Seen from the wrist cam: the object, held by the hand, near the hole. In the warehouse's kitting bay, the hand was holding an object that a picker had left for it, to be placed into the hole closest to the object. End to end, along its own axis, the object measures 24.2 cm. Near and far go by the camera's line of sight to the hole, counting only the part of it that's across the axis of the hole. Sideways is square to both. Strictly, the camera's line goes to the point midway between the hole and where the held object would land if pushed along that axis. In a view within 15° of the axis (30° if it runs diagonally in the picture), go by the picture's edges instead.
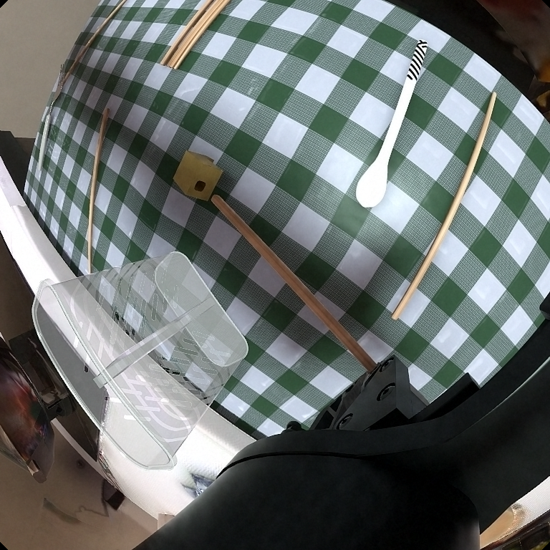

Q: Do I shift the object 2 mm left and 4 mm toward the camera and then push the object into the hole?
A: Not yet. Swing the object's tail end 12° toward the camera, pivoting on its leading end. Then make that move, and guide it straight in.
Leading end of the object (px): x=214, y=197
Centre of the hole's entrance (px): x=200, y=186
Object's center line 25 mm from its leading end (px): x=232, y=216
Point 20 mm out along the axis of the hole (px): x=209, y=196
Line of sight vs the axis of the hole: 31°
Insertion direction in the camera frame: [-0.56, -0.62, 0.55]
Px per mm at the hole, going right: 1.2
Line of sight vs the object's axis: 47°
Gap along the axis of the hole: 21 mm
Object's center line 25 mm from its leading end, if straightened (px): x=228, y=212
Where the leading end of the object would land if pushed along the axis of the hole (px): x=204, y=187
